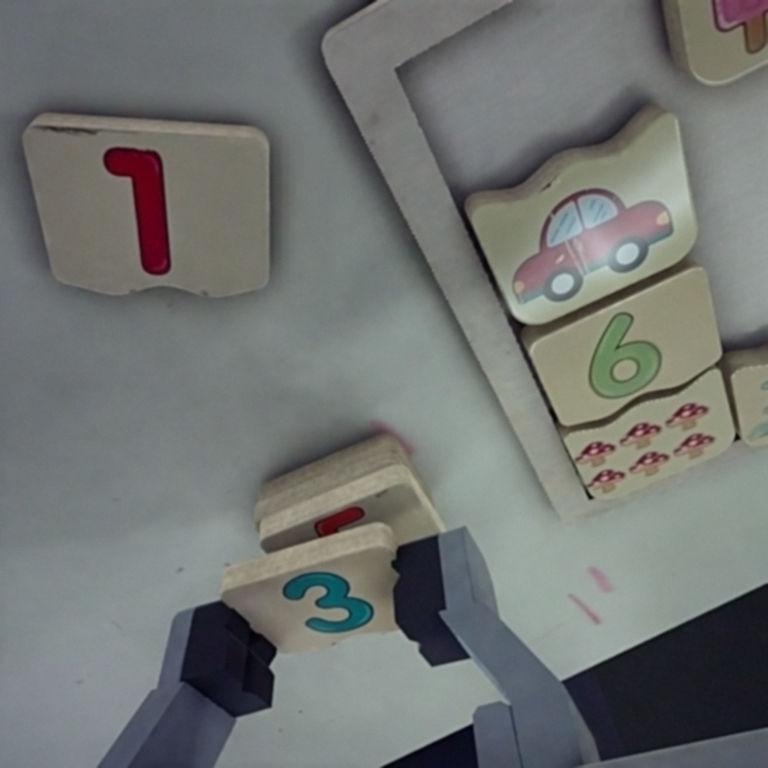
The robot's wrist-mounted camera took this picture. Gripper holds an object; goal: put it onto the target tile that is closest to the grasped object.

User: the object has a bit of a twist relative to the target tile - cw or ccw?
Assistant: cw
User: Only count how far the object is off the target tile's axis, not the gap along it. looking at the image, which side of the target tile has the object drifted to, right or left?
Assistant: left
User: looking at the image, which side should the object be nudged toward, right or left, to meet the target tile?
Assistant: right
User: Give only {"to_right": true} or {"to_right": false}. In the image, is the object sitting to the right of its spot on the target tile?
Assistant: {"to_right": false}
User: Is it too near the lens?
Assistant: Yes
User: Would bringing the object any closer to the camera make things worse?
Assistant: Yes
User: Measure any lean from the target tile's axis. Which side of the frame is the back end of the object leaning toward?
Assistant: Left
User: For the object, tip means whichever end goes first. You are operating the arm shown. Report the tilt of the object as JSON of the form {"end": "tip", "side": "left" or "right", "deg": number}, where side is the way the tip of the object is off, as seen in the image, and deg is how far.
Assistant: {"end": "tip", "side": "right", "deg": 5}
